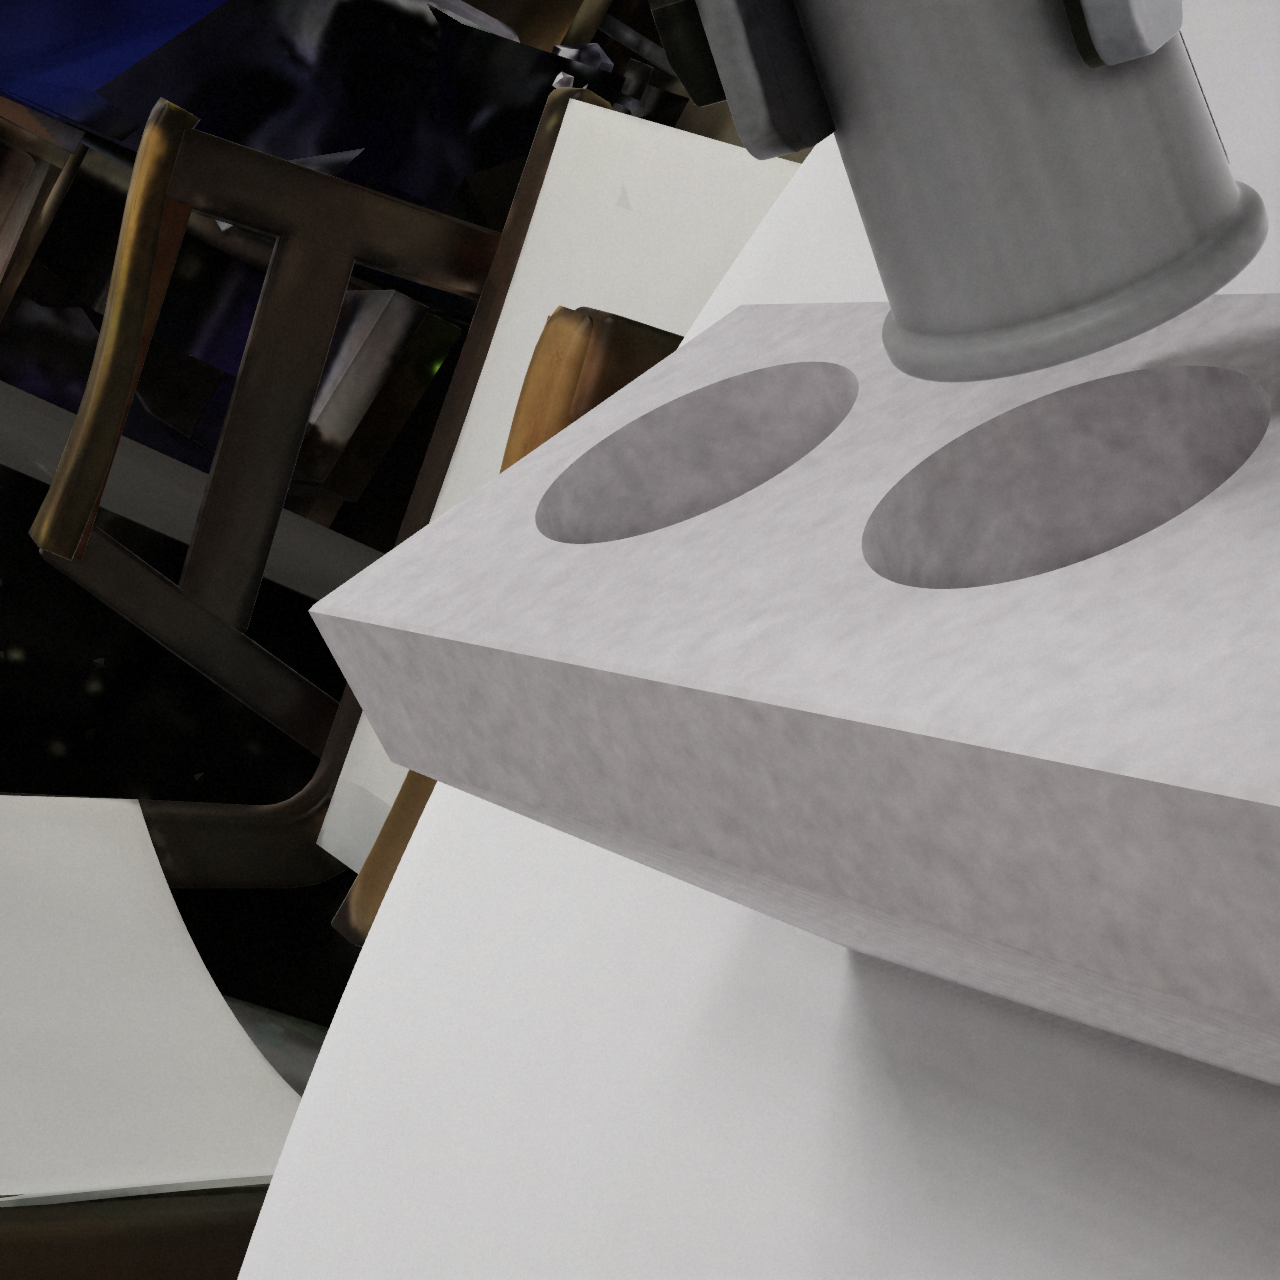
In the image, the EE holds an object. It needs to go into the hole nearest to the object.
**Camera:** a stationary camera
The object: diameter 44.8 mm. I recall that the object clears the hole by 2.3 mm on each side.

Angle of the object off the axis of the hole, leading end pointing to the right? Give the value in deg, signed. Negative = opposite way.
-0.7
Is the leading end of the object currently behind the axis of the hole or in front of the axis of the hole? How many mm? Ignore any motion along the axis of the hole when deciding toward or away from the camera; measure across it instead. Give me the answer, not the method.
Behind, 4.2 mm
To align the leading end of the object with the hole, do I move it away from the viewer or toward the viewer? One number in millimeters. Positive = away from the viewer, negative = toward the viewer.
-4.2
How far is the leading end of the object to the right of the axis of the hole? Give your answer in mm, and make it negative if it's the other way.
9.0
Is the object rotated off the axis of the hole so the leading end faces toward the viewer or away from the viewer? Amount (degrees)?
0.0°
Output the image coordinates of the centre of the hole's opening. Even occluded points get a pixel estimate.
(1060, 472)
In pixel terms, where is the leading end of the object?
(1077, 294)
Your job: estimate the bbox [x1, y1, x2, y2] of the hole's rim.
[861, 365, 1270, 588]
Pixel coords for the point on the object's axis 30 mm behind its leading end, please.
(988, 49)
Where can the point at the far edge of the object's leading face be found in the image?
(1053, 238)
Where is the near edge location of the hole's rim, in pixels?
(1090, 558)
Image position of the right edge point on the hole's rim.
(1266, 392)
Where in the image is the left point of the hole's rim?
(861, 549)
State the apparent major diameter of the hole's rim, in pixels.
434 px
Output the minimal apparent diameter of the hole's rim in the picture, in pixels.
167 px
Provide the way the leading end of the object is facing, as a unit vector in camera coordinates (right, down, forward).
[0.39, 0.83, 0.39]
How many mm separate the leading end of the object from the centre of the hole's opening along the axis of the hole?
18.0 mm
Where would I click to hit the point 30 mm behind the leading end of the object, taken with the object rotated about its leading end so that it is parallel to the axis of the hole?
(985, 50)
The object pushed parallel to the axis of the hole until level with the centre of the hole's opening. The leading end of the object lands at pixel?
(1129, 430)
